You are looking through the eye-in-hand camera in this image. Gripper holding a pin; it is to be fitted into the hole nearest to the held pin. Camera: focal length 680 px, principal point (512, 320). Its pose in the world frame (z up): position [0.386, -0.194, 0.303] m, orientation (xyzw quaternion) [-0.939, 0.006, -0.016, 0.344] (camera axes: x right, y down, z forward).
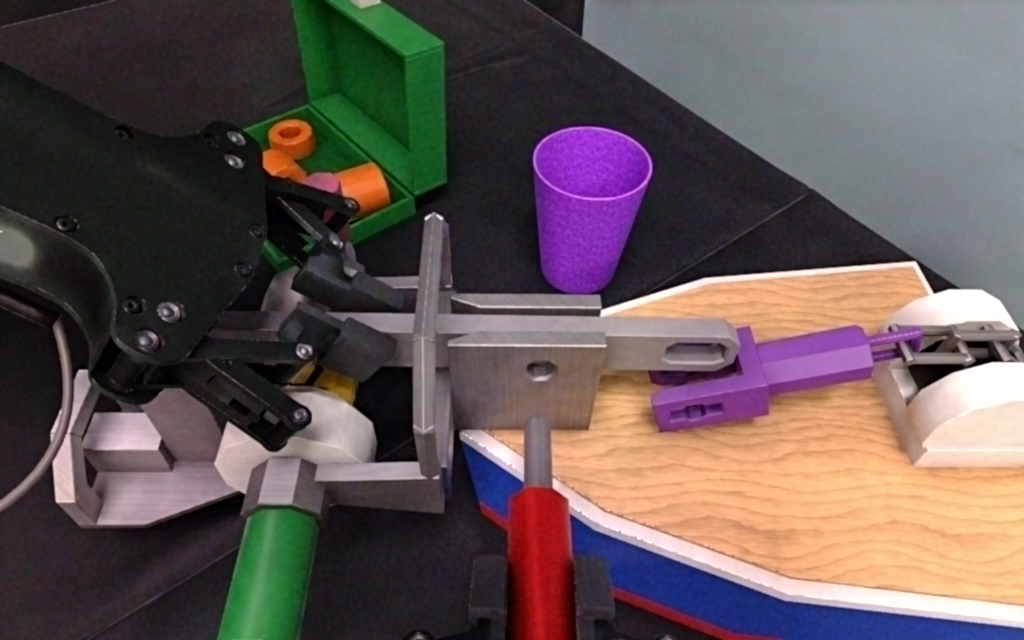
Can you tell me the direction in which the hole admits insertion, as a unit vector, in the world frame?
[0.02, 1.00, 0.01]
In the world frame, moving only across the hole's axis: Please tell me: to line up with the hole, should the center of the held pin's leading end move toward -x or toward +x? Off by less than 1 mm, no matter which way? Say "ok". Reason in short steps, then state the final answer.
Move to the right ≈ 1.9 mm, along [1.00, -0.02, 0.08]
Move away from the viewer ≈ 0.2 mm, along [0.08, 0.00, -1.00]
x: 1.9 × 1.0 + 0.2 × 0.08 = 1.9 mm
So: +x
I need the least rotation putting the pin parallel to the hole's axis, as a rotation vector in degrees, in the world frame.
[12, 0, 2]
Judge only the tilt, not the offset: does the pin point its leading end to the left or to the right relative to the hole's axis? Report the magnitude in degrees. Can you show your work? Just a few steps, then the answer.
Leading end at (536, 415)
50 mm back along its center line: (539, 559)
If it were straight, that would be at (542, 578)
The difference has a component of 2.4 px to the left
At about 3.86 px/mm, that's 2.4 / 3.86 = 0.6 mm
Its rear end leans asin(0.6 / 50) = 1° that way, so its leading end points to the right
So: 1 deg right
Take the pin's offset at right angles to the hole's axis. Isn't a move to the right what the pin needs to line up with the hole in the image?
Yes
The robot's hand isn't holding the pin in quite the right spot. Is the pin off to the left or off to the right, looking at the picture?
It's off to the left.
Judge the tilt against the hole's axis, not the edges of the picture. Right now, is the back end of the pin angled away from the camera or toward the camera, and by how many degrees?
Toward the camera, 12 degrees
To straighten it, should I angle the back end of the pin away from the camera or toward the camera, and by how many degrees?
Away from the camera, 12 degrees
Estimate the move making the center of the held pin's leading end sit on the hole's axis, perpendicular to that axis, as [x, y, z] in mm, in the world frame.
[1.9, 0.0, 0.0]
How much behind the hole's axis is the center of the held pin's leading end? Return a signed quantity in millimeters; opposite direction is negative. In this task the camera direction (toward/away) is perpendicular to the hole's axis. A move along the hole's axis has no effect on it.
-0.2
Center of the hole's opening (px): (541, 370)
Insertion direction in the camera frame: [-0.01, -0.77, 0.64]
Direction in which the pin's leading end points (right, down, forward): [0.02, -0.62, 0.78]
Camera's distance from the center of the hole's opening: 22.4 cm
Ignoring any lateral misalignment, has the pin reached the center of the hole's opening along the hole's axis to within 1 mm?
No
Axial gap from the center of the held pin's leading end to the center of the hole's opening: 17.4 mm
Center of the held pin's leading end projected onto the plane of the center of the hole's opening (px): (535, 370)
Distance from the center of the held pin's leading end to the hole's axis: 1.9 mm
